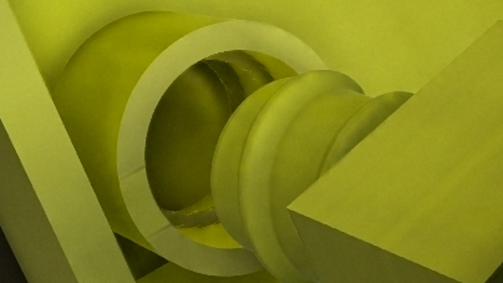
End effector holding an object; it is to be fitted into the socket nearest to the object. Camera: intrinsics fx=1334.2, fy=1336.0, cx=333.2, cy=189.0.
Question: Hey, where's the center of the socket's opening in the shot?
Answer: (238, 150)
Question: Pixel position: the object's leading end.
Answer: (281, 164)
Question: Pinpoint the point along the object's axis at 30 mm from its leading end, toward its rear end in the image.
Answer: (478, 241)
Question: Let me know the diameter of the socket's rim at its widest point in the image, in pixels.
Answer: 201 px
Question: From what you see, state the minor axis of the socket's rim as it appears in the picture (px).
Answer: 178 px
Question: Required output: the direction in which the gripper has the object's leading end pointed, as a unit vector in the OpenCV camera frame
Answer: [-0.66, -0.26, 0.71]
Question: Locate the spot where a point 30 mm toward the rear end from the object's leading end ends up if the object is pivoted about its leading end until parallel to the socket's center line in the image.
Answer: (432, 211)
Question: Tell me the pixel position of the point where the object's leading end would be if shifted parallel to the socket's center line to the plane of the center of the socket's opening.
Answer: (218, 144)
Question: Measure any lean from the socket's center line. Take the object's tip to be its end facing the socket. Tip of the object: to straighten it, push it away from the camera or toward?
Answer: Away
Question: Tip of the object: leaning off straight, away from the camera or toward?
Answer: Toward
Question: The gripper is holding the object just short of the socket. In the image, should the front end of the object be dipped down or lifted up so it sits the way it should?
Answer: down
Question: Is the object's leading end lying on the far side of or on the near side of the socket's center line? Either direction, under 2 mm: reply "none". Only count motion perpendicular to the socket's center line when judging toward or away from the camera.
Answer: Near side
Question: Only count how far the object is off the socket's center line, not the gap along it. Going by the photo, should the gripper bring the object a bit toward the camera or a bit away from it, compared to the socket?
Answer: A bit away from the camera, 2.8 mm.
